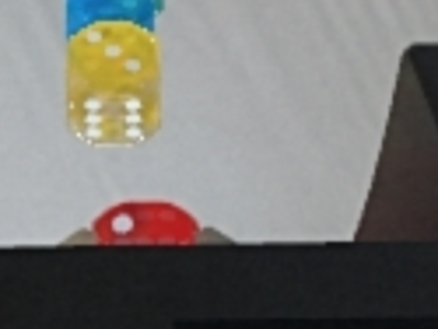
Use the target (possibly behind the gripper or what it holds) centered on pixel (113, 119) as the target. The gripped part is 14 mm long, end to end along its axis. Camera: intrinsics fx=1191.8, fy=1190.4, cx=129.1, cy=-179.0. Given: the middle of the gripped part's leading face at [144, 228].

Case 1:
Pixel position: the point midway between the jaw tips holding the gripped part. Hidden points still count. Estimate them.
[139, 256]
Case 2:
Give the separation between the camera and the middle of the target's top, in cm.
18.1 cm
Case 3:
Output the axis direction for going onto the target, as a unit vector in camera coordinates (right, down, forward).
[0.00, -0.56, 0.83]
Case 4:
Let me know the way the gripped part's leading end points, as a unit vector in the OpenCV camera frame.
[-0.01, -0.61, 0.80]
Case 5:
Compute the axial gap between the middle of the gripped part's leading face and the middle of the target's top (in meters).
0.0192 m
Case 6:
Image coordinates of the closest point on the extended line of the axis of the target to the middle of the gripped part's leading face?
[111, 229]
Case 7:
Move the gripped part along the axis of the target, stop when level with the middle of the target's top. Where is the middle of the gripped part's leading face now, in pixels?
[143, 118]
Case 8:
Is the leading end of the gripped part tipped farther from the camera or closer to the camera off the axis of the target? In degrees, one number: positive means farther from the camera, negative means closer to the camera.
-3
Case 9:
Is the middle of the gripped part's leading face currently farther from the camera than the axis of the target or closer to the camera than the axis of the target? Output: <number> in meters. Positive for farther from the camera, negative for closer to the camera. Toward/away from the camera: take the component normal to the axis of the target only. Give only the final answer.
-0.0002
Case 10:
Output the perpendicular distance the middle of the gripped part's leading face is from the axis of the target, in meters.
0.0044 m
